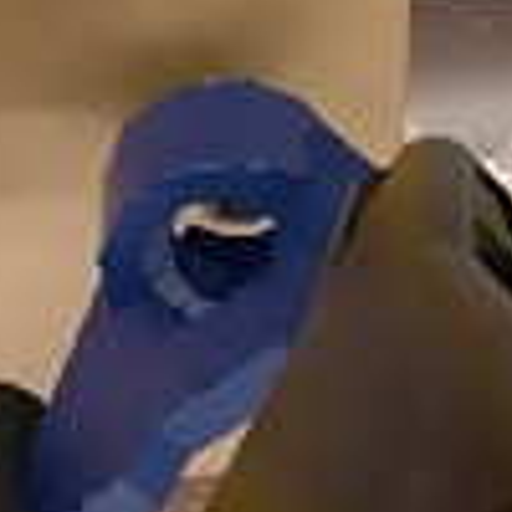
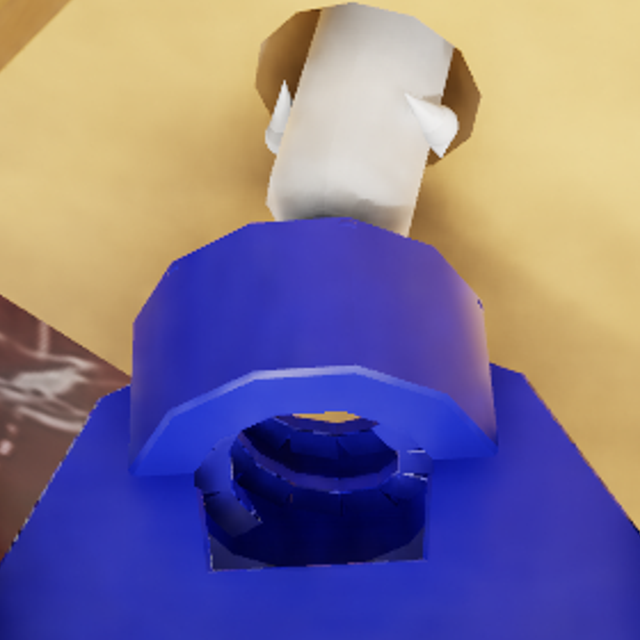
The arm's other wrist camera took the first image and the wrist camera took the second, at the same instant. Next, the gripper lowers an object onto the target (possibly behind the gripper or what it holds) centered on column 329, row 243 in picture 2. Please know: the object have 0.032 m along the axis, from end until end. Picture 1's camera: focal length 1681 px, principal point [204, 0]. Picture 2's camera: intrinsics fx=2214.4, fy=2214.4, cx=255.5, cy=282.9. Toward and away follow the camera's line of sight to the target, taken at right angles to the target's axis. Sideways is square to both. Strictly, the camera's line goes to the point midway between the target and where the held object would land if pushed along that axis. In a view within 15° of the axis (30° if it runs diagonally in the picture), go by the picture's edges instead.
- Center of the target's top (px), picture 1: [245, 198]
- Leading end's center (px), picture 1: [226, 179]
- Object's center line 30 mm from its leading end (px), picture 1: [234, 426]
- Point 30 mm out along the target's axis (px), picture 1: [321, 377]
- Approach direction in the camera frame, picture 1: [-0.16, -0.33, 0.93]
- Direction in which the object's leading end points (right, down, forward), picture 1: [-0.01, -0.51, 0.86]
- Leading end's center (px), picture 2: [309, 336]
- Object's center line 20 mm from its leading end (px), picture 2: [320, 603]
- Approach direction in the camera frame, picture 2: [0.22, -0.74, 0.64]
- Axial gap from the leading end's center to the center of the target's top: 3.7 mm
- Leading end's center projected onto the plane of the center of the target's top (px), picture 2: [321, 291]
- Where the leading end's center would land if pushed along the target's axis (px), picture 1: [219, 161]
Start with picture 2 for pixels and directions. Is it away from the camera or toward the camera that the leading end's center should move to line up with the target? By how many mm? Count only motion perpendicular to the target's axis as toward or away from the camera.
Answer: Toward, 4.6 mm
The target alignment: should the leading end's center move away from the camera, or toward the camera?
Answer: Toward
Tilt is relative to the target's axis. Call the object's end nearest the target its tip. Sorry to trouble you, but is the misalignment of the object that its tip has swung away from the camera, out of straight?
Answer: Yes
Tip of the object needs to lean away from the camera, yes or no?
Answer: No
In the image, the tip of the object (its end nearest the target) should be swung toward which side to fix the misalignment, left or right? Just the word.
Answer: right
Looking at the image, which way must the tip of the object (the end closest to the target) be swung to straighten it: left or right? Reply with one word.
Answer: right
